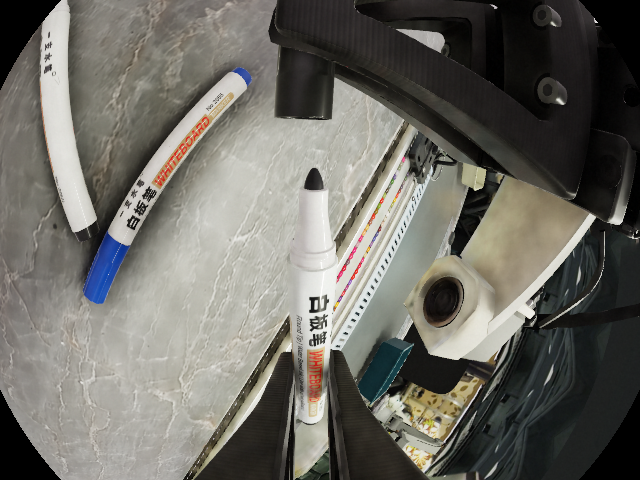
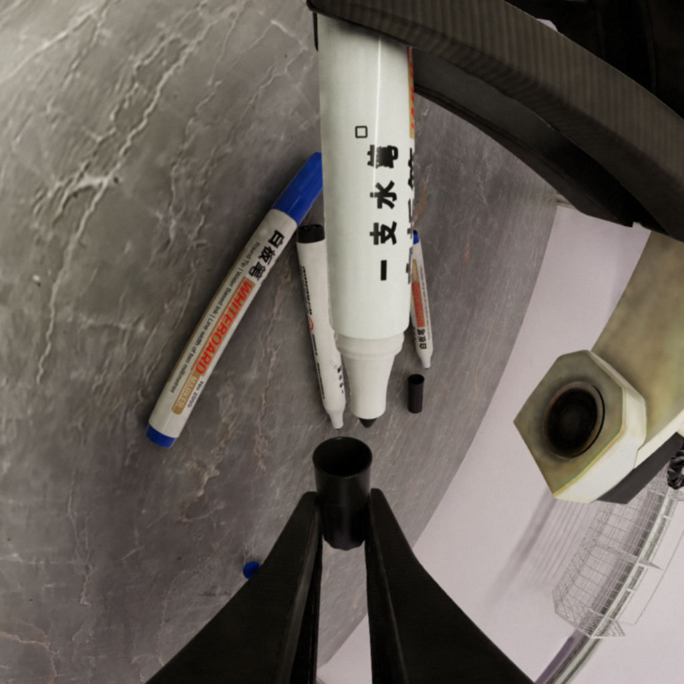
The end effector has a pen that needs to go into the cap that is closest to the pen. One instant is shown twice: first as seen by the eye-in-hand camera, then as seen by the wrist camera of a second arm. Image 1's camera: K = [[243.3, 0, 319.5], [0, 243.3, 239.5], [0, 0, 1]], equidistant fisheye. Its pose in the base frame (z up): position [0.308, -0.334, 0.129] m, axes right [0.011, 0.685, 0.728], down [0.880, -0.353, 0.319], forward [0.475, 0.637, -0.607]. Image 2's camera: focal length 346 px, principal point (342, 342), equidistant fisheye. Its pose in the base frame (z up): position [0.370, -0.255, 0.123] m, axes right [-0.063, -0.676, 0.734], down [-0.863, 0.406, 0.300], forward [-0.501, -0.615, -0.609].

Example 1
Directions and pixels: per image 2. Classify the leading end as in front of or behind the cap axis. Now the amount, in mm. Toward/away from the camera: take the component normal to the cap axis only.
in front, 3.1 mm
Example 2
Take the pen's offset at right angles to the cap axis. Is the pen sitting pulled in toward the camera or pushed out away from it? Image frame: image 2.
Pulled in toward the camera, 3.1 mm.
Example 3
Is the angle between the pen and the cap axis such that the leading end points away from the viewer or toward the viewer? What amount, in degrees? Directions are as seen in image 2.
away, 2 degrees
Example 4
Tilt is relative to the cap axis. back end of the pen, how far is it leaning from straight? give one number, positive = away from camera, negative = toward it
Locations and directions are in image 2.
-2°
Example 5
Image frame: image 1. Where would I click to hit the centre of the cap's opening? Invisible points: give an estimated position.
(302, 118)
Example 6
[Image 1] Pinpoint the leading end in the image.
(314, 167)
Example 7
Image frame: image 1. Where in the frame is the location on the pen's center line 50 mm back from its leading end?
(311, 326)
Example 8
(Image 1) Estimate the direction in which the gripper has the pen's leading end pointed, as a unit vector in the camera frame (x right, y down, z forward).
[0.03, -0.90, -0.44]
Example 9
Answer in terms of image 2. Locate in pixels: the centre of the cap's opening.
(342, 455)
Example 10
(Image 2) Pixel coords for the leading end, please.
(367, 426)
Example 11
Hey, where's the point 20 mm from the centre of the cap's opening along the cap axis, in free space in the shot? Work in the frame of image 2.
(339, 385)
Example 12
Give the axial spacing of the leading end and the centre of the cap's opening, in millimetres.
11.5 mm
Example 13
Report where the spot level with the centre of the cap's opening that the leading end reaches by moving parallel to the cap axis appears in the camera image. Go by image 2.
(366, 464)
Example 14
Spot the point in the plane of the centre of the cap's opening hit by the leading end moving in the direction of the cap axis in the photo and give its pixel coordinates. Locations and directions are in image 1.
(317, 117)
